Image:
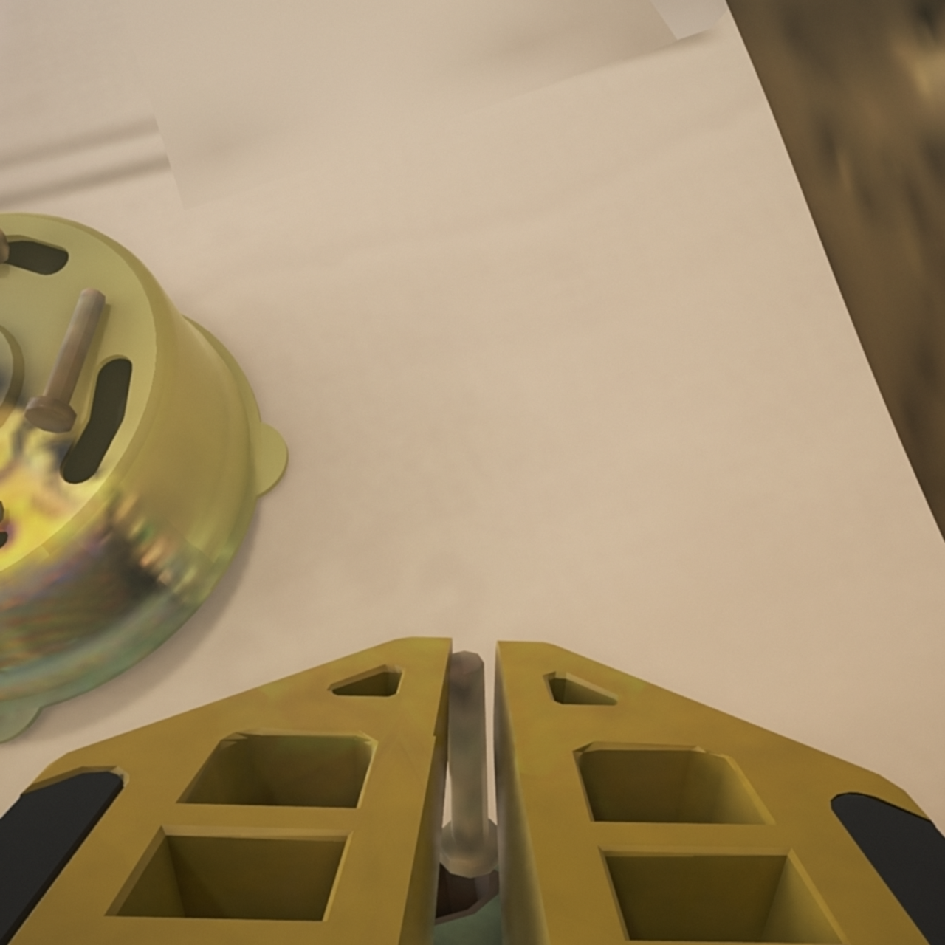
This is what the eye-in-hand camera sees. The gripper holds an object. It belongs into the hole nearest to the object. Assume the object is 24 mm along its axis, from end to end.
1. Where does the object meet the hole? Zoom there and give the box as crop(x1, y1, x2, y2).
crop(230, 495, 680, 945)
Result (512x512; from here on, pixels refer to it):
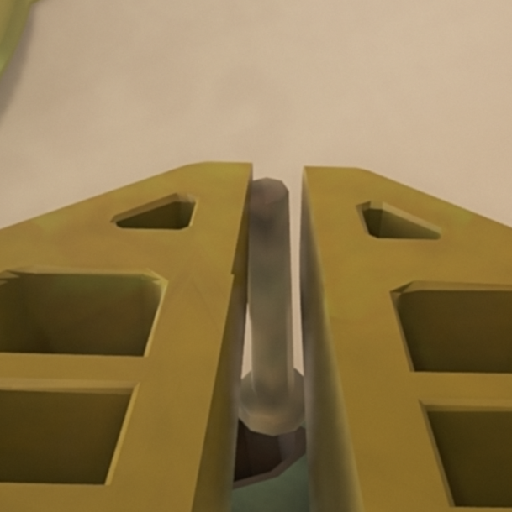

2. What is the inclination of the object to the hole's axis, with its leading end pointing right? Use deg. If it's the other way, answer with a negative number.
-5

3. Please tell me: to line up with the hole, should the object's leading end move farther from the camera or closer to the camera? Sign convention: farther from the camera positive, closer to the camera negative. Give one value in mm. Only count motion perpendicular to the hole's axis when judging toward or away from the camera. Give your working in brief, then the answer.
Leading end at (274, 408), hole at (238, 448)
Gap along the axis ≈ 3.5 mm
Pushed straight in, it lands at (279, 444)
Its miss has a component of 3.0 px closer to the camera
Scale that way ≈ 5.76 px/mm
Offset = 3.0 / 5.76 = 0.5 mm
Final answer: 0.5

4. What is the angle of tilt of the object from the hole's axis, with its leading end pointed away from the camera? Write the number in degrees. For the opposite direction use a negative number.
18

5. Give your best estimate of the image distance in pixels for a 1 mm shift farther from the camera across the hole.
5.7

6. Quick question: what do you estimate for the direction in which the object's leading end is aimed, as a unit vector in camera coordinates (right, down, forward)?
[0.03, 0.91, 0.42]

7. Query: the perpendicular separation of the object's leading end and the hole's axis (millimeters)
3.8
